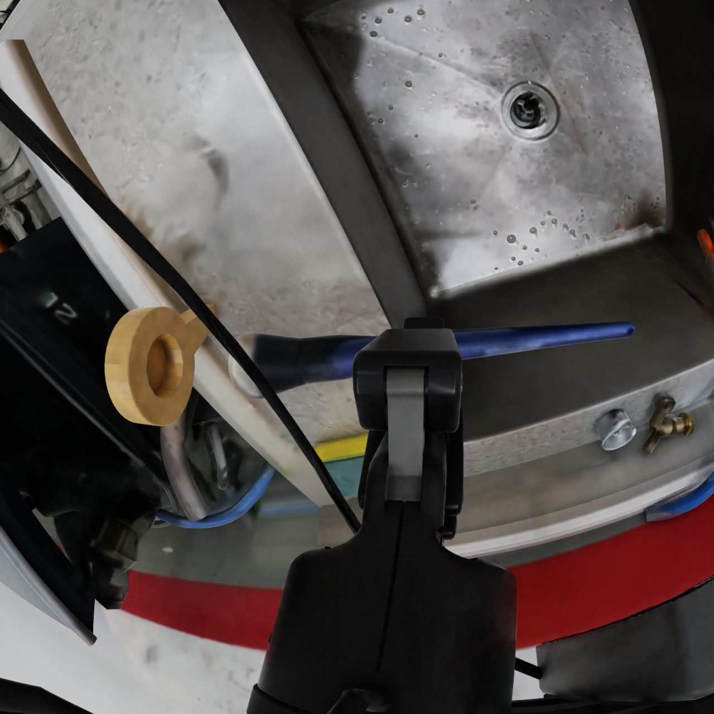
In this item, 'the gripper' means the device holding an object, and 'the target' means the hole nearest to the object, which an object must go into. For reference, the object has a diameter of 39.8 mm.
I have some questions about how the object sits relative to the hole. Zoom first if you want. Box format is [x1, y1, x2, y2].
[90, 220, 440, 570]
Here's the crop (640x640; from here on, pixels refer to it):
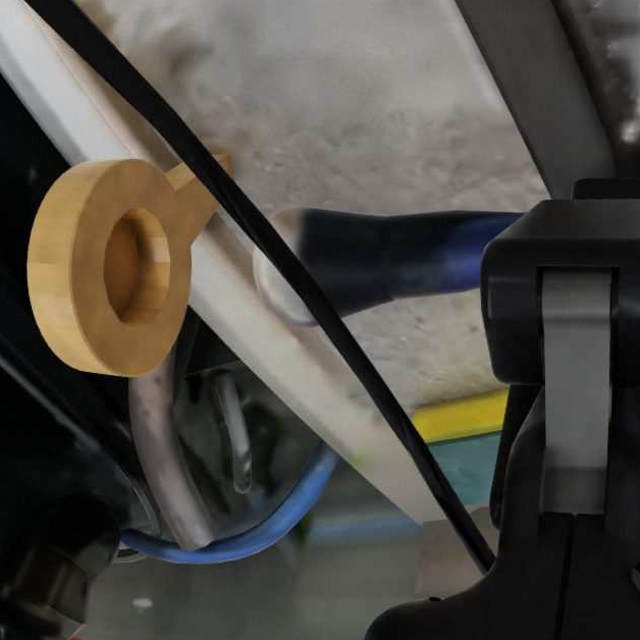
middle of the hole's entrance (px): [139, 268]
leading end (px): [274, 269]
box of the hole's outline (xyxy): [103, 208, 170, 327]
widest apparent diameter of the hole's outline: 119 px
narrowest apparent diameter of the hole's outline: 66 px
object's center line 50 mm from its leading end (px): [420, 255]
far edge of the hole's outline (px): [170, 269]
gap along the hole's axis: 46.5 mm
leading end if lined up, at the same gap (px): [259, 271]
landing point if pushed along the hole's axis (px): [157, 266]
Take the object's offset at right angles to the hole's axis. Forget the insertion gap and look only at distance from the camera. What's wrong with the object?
Too far from the camera.
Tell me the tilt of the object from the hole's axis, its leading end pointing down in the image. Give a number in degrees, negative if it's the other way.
+6
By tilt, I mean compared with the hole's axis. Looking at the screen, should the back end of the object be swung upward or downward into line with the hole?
downward
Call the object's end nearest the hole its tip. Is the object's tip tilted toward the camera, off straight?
No.
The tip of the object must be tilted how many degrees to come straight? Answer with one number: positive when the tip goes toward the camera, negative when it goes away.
+4°
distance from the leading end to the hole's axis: 11.8 mm
